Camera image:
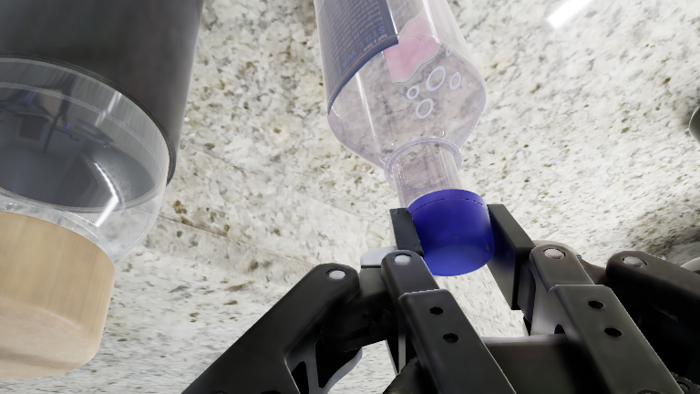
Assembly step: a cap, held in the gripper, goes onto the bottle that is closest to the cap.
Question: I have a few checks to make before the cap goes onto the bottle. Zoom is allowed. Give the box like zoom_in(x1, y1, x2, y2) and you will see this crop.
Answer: zoom_in(390, 170, 520, 300)
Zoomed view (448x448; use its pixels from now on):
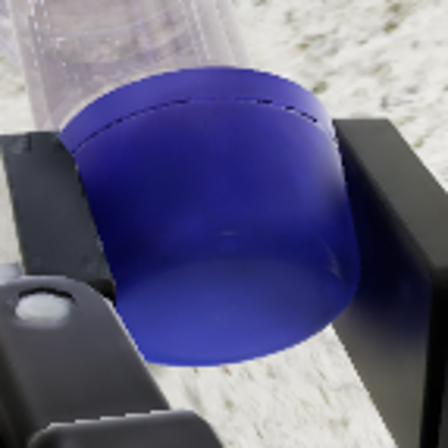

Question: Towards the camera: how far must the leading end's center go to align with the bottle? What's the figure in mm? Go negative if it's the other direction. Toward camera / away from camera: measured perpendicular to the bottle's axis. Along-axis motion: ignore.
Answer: -1.6

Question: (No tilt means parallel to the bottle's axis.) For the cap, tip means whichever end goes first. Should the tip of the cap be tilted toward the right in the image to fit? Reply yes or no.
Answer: no

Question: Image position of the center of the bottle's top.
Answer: [152, 130]

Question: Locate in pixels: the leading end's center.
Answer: [189, 149]

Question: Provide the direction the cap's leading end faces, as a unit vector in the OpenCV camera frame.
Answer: [-0.02, -0.80, 0.60]

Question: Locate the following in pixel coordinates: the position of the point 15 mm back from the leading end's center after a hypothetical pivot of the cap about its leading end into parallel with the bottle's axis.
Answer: [224, 268]

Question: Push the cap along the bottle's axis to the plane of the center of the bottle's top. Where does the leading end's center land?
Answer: [178, 114]
